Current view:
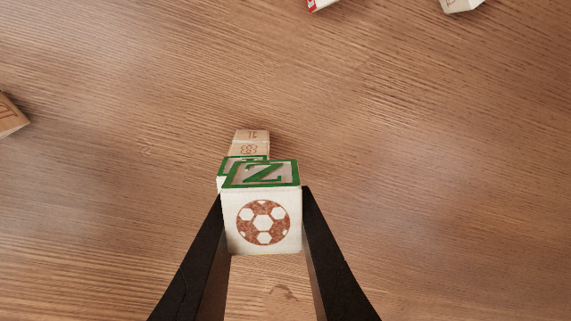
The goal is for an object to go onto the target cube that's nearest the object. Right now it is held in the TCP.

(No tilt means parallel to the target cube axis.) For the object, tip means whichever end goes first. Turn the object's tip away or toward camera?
toward
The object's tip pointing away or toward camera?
away
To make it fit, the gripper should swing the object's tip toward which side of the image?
Left
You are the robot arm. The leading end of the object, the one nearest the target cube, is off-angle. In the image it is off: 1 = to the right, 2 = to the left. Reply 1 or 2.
1
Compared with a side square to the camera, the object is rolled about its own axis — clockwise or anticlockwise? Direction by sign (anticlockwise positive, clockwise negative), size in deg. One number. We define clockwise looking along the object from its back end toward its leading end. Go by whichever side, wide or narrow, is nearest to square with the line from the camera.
10
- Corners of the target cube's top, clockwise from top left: [215, 176], [268, 174], [269, 217], [221, 219]
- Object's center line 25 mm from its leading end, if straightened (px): [268, 220]
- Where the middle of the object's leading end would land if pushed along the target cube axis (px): [267, 168]
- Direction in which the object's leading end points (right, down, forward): [-0.01, -0.34, 0.94]
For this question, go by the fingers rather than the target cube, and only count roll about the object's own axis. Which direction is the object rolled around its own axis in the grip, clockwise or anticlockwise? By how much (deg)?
Clockwise, 1°
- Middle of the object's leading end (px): [267, 188]
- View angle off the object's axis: 26°
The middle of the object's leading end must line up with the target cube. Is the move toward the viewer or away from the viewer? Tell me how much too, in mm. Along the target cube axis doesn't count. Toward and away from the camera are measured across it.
Away, 20.5 mm
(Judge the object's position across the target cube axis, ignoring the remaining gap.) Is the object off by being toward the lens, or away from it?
Toward the lens, 20.5 mm.
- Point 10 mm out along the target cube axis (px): [242, 207]
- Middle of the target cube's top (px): [243, 197]
